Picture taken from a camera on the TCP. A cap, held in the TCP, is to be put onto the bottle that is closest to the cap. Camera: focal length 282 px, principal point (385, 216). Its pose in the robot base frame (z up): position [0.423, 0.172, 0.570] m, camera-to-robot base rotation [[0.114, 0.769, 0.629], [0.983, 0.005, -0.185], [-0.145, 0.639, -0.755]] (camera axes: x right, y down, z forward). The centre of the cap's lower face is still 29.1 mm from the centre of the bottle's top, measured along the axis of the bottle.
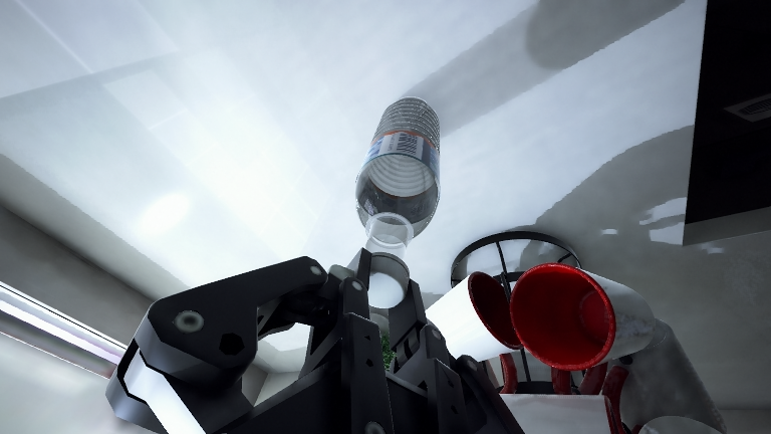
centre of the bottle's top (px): (389, 232)
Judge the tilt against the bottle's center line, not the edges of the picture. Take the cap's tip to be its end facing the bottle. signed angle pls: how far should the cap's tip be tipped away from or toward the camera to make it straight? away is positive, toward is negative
-7.4°
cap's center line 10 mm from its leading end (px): (380, 284)
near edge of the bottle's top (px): (392, 214)
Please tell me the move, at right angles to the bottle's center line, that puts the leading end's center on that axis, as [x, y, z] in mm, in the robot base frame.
[-4.3, -0.5, 0.0]
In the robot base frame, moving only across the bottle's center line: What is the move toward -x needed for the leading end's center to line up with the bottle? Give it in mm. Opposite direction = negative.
4
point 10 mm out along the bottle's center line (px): (386, 243)
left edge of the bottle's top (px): (365, 228)
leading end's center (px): (384, 272)
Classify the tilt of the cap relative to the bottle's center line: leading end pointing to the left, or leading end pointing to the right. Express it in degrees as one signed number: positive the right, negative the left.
3.7
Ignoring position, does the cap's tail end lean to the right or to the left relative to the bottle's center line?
left
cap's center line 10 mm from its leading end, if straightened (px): (381, 286)
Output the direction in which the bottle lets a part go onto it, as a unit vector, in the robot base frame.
[0.00, 0.00, -1.00]
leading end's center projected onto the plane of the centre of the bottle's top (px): (390, 237)
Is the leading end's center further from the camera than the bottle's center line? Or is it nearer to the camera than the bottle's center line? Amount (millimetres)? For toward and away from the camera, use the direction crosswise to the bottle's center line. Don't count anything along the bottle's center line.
4 mm further
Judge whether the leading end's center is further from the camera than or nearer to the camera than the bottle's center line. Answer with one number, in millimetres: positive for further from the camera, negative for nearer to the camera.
4
